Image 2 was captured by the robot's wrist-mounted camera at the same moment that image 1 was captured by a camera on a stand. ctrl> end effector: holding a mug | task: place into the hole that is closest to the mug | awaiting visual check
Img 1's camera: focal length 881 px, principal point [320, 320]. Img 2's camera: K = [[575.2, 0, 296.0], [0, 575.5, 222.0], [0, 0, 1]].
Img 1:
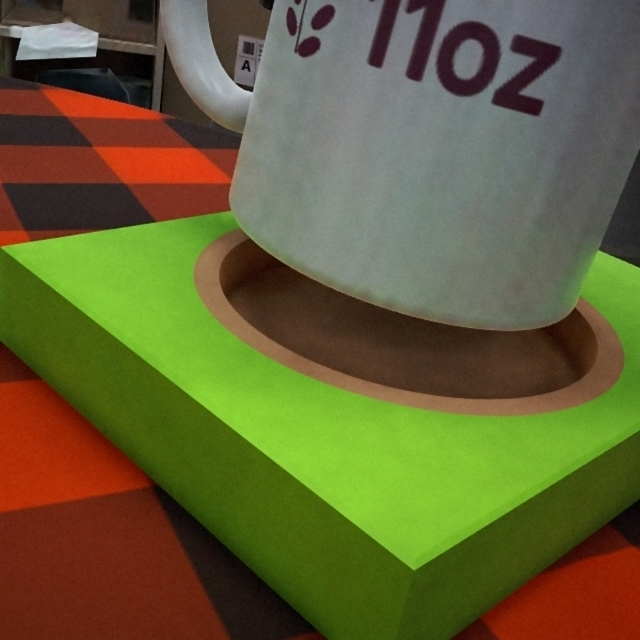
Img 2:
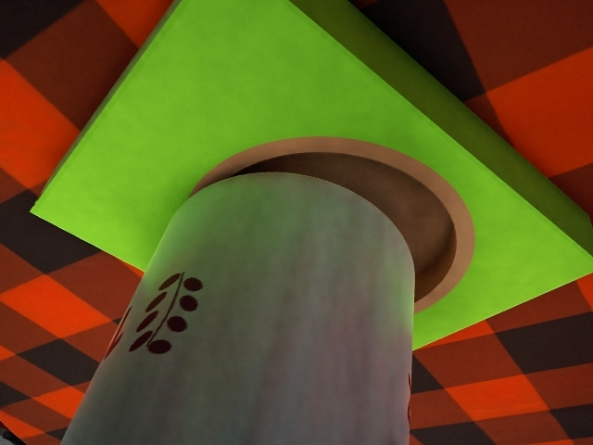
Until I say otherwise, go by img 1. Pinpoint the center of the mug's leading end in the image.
[398, 251]
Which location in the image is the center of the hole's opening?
[407, 296]
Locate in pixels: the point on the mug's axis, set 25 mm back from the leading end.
[431, 148]
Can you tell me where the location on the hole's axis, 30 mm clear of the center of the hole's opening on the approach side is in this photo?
[436, 168]
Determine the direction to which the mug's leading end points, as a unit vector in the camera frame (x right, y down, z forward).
[-0.26, 0.88, 0.40]
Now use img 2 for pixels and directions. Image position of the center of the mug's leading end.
[287, 268]
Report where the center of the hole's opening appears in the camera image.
[324, 250]
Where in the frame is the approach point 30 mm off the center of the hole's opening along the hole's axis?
[315, 327]
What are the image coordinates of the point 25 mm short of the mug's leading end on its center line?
[273, 328]
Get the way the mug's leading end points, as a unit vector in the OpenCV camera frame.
[0.16, -0.66, 0.73]
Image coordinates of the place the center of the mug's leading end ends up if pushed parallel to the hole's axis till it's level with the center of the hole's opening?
[289, 253]
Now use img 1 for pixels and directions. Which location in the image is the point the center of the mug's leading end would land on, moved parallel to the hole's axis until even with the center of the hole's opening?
[393, 274]
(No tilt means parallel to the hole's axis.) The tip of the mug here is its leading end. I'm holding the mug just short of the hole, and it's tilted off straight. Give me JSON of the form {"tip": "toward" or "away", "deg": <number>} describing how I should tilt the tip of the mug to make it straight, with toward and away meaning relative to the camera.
{"tip": "away", "deg": 3}
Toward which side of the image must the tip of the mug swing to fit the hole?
Right
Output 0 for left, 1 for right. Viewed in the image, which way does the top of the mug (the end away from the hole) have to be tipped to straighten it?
0
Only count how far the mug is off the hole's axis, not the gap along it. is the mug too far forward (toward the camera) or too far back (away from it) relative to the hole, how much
too far back, 11.3 mm
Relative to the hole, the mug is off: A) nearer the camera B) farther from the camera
B
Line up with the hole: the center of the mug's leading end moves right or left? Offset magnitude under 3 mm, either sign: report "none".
Right
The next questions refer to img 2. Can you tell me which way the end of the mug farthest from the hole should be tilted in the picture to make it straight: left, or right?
Right
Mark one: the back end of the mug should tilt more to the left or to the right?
right
